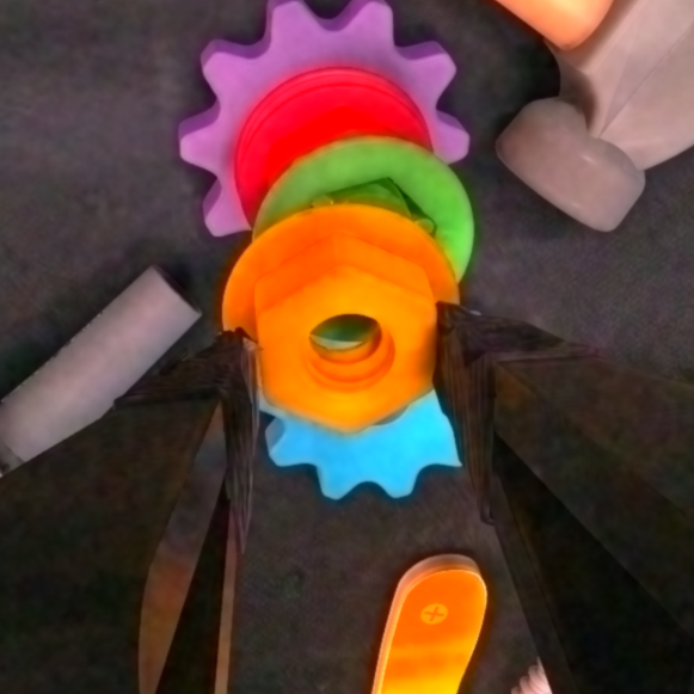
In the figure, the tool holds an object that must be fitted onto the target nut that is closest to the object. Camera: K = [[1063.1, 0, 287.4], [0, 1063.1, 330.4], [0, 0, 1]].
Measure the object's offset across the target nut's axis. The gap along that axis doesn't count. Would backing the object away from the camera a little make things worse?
Yes
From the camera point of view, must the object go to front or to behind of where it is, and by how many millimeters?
To front, 2.5 mm
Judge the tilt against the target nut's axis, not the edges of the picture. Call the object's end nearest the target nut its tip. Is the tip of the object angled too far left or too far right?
Too far right
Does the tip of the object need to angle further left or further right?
Further left
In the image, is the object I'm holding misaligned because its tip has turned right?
Yes
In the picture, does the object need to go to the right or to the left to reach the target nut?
It needs to go to the right.
